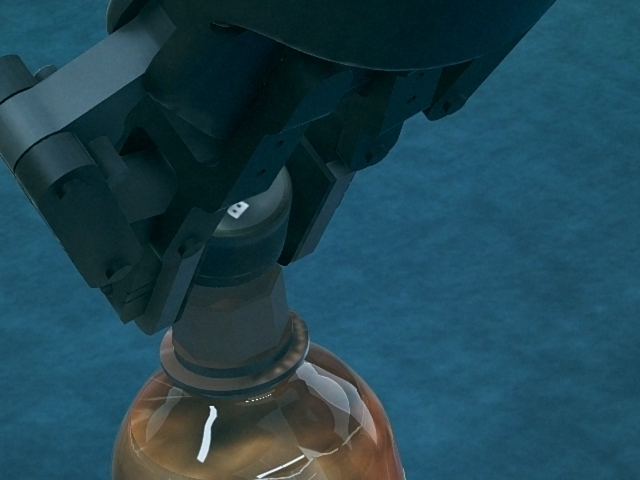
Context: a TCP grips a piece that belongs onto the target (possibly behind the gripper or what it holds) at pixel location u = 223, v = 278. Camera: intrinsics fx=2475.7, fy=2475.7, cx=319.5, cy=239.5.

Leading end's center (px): x=212, y=230
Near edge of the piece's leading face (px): x=216, y=288
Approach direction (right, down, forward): [0.11, 0.81, 0.57]
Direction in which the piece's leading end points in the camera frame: [-0.15, 0.61, 0.78]
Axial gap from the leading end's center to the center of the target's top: 12.5 mm
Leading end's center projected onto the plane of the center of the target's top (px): x=220, y=279
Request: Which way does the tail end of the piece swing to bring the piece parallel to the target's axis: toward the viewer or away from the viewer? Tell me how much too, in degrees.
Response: Away, 19 deg
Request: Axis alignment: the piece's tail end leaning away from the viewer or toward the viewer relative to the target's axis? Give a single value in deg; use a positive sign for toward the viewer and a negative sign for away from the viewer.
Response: 19
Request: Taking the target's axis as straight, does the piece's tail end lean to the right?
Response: Yes
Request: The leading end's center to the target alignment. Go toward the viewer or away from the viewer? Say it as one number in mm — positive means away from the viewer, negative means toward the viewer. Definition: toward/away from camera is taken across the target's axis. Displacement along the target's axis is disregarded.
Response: 0.2
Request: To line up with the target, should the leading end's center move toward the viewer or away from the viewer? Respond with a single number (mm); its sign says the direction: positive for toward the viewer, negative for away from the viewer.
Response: -0.2
